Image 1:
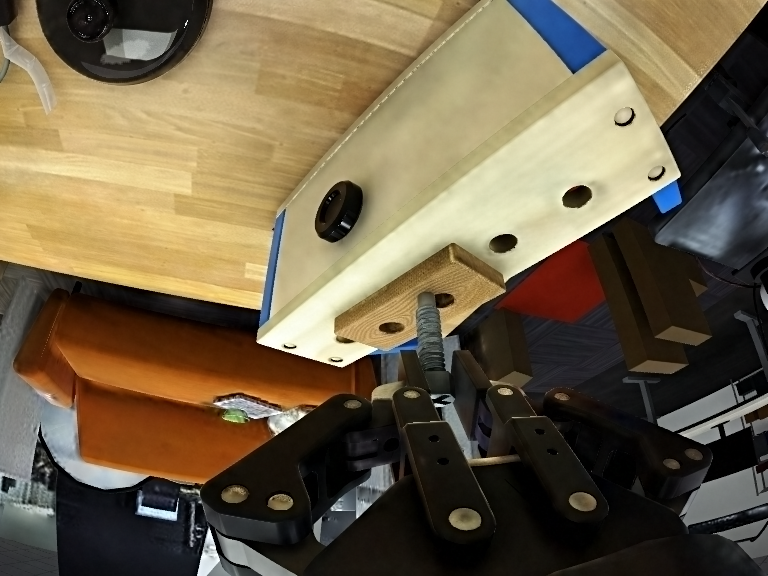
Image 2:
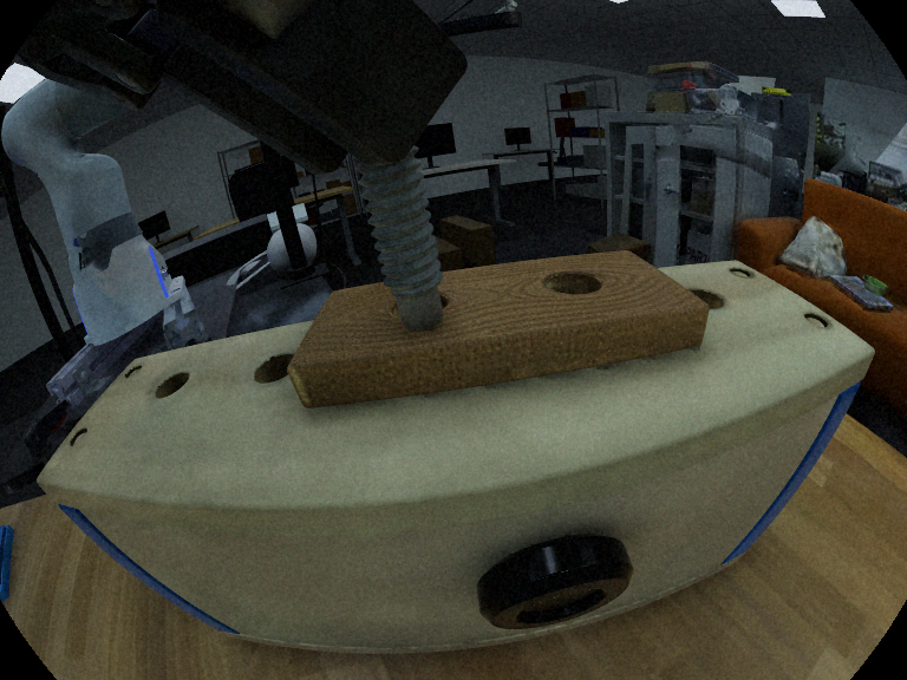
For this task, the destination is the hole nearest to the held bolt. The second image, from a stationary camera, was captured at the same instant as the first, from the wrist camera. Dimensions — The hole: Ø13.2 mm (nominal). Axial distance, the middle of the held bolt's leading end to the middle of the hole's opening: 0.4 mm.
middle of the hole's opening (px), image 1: (441, 300)
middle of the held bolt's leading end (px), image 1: (425, 296)
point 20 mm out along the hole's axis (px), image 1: (445, 337)
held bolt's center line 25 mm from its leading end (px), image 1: (430, 342)
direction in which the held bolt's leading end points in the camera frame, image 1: [-0.02, -0.81, 0.58]
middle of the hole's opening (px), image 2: (418, 304)
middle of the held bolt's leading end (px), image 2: (423, 321)
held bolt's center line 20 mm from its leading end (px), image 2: (401, 226)
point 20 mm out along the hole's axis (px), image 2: (402, 217)
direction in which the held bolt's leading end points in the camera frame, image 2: [0.16, 0.83, 0.54]
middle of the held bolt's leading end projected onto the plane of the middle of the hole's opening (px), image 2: (423, 322)
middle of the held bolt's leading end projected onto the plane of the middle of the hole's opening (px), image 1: (425, 295)
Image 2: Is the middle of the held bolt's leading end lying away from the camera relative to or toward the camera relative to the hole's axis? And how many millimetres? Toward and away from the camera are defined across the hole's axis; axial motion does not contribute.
10 mm toward
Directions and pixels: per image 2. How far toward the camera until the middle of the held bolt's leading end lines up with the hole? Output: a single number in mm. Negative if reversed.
-10
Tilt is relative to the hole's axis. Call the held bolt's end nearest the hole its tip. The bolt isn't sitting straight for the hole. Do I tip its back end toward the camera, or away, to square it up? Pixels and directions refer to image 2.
Away
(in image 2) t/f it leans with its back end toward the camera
true
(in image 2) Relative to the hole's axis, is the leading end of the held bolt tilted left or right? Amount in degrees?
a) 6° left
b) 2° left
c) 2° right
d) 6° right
c
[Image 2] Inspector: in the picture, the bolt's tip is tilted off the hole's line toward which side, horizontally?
Right
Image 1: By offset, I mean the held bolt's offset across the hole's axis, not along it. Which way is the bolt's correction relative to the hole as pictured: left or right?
Right
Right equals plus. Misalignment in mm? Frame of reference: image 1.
-7 mm
